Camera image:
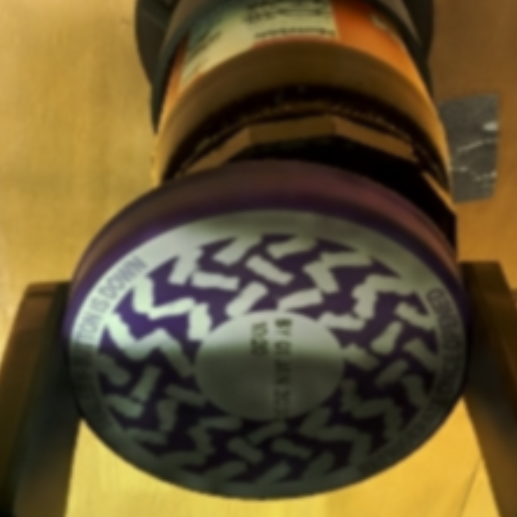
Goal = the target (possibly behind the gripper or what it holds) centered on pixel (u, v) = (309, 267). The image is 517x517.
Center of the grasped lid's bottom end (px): (269, 328)
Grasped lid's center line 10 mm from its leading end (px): (269, 373)
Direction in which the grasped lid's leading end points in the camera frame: [-0.04, -0.48, 0.88]
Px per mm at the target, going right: 5.0
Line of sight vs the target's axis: 38.3 degrees
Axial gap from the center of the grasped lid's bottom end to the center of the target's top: 21 mm
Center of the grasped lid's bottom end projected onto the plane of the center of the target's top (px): (267, 251)
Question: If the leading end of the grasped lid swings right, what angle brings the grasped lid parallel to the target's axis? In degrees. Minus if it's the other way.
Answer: -0.4
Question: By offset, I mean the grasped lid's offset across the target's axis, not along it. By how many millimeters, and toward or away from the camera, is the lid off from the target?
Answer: 5 mm toward the camera.
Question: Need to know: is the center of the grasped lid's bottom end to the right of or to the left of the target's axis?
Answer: Left
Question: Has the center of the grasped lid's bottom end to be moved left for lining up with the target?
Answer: No
